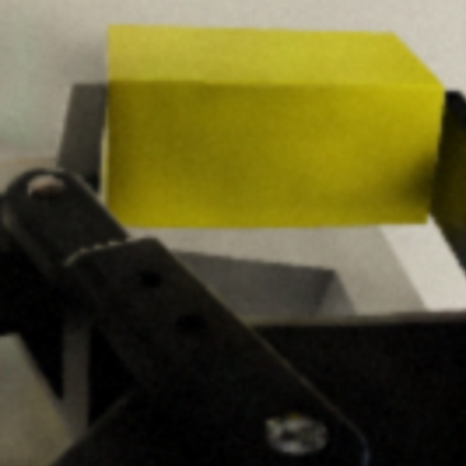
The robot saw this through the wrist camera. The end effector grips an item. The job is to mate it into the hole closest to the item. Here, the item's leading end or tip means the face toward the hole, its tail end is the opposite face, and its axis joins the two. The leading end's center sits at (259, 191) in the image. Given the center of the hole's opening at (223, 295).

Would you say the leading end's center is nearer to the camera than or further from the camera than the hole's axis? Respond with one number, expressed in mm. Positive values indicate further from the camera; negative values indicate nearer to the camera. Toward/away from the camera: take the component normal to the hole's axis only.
0.0

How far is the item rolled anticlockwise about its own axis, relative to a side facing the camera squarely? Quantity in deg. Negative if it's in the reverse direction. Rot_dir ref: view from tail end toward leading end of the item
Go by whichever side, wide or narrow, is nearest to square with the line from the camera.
12

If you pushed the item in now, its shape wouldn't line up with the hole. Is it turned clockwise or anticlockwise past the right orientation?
It's turned clockwise past it.

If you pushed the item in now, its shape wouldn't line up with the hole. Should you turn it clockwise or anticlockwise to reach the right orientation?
Turn it anticlockwise.

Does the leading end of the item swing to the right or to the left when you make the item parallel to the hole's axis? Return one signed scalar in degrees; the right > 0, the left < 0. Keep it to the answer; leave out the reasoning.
-11

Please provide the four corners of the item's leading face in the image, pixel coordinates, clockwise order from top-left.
(105, 155), (387, 159), (428, 228), (103, 228)

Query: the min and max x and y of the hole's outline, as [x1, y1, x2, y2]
[74, 235, 376, 353]

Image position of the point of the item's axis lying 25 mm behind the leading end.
(272, 73)

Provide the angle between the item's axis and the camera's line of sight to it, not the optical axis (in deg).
61°

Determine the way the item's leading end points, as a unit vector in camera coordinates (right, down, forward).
[-0.04, 0.94, 0.33]

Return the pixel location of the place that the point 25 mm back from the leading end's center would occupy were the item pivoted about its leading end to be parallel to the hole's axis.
(297, 77)

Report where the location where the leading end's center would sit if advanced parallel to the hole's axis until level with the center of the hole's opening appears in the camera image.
(223, 295)

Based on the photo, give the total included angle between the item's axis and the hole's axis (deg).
11°

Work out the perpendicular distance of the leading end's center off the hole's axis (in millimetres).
0.1 mm
